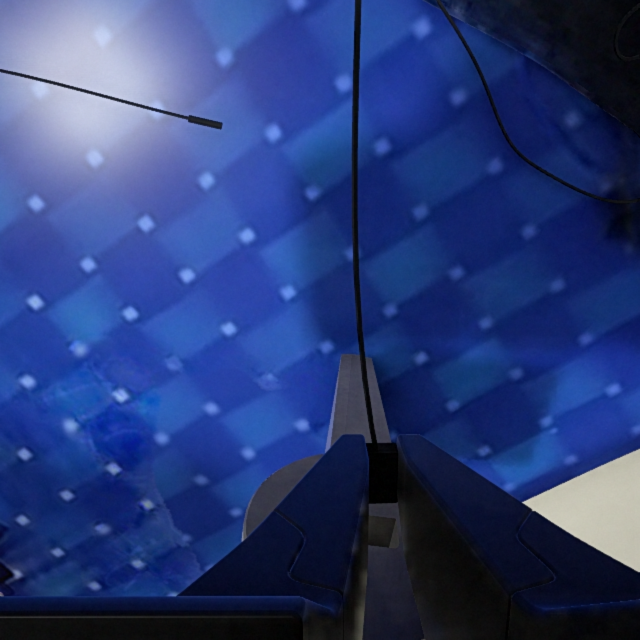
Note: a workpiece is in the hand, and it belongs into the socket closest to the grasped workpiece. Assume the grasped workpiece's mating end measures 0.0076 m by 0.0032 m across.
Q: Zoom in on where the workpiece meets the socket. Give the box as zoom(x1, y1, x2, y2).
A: zoom(150, 260, 530, 640)
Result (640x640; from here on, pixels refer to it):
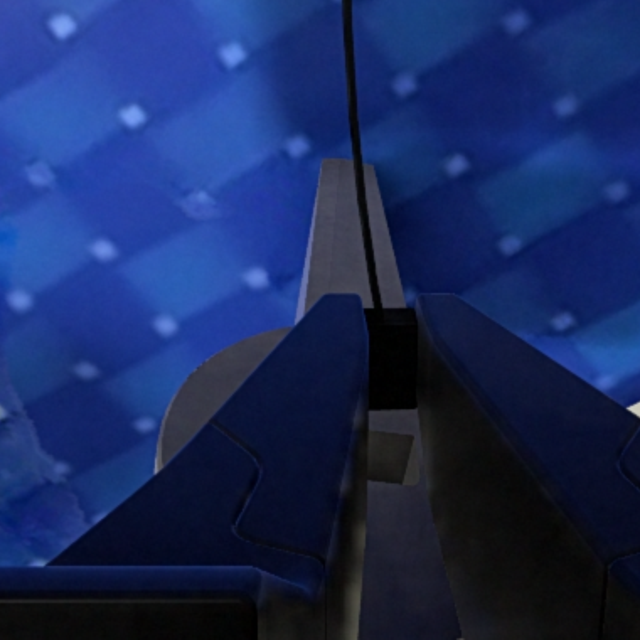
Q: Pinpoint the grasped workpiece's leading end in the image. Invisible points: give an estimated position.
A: [387, 403]
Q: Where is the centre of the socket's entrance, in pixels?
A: [366, 454]
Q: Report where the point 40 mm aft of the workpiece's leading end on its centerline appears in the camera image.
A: [394, 52]
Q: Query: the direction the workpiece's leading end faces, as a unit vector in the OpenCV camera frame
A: [0.02, 0.94, 0.33]
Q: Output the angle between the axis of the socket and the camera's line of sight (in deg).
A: 47°
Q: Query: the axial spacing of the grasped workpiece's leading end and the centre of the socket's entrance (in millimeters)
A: 16 mm
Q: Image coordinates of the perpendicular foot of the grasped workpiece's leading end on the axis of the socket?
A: [389, 352]
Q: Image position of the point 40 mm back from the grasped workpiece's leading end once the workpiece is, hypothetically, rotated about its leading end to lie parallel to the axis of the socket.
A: [463, 70]
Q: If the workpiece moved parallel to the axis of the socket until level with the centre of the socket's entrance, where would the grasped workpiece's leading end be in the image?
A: [363, 509]
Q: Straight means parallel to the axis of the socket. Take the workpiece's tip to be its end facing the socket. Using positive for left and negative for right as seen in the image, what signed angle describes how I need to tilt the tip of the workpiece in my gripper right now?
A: 10°
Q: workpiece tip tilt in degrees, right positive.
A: 10
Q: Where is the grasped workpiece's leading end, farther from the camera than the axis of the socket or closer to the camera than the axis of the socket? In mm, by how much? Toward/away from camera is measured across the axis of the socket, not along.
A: closer, 9 mm
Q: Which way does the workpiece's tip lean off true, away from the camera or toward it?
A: Toward
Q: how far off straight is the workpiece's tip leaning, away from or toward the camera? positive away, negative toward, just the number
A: -3°
